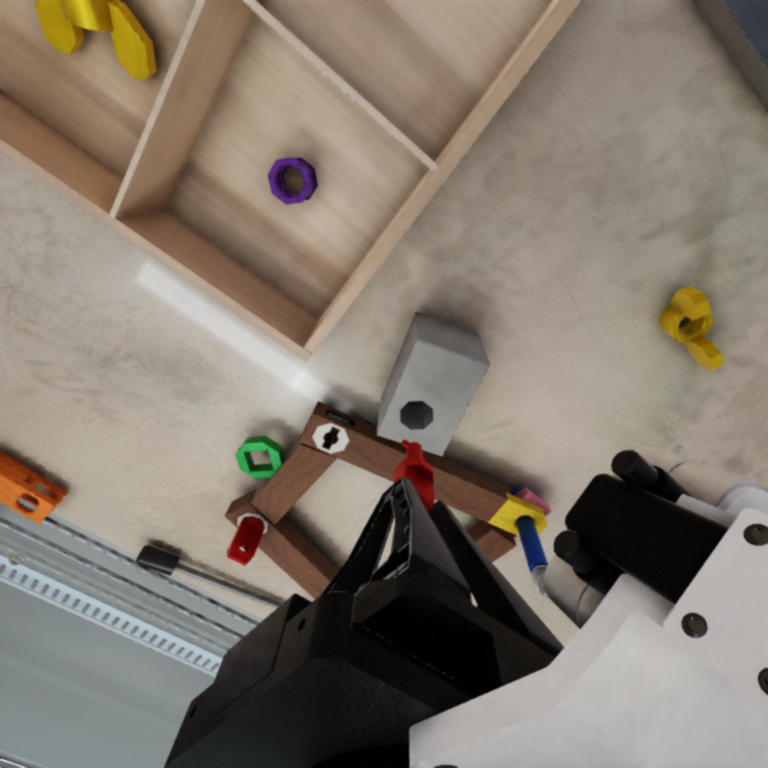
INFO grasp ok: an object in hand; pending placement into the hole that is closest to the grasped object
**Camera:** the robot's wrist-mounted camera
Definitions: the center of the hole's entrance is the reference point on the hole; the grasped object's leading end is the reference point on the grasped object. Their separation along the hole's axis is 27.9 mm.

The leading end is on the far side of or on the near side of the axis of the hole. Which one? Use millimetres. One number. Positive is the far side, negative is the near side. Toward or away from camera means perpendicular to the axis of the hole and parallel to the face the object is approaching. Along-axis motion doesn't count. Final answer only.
1.7

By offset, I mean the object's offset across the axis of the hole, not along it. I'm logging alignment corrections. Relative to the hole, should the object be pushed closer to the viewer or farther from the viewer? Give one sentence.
It should be pushed closer to the viewer.

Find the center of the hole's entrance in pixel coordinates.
[416, 415]

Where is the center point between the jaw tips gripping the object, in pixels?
[415, 500]

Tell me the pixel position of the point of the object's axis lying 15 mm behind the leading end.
[414, 464]

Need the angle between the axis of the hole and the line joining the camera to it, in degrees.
32

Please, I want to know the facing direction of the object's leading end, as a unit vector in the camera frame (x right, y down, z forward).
[0.07, -0.46, 0.88]

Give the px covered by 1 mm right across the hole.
1.7

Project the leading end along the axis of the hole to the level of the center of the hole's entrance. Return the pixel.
[413, 418]

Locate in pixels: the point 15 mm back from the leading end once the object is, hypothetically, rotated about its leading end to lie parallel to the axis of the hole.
[414, 464]
